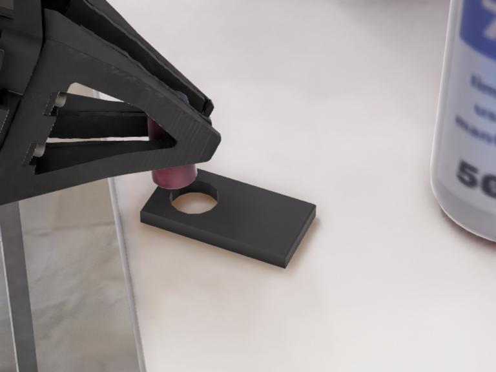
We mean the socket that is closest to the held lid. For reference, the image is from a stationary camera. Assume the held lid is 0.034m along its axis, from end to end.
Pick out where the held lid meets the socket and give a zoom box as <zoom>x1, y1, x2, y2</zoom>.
<zoom>90, 90, 260, 260</zoom>
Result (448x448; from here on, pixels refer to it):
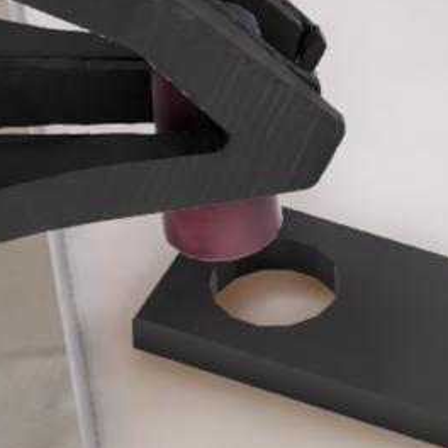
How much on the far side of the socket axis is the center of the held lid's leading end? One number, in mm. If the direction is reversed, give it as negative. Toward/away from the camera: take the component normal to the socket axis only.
2.8
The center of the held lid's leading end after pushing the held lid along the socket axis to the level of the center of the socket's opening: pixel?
(223, 268)
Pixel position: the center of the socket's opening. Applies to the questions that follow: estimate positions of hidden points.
(274, 282)
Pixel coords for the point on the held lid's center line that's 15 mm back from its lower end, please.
(214, 140)
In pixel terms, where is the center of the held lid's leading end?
(222, 230)
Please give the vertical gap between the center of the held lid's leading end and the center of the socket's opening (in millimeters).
7.4 mm
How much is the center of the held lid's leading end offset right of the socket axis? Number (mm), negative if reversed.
-7.1
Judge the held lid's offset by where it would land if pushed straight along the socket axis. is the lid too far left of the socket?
yes
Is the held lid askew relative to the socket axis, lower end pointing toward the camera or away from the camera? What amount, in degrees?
Toward, 8 degrees
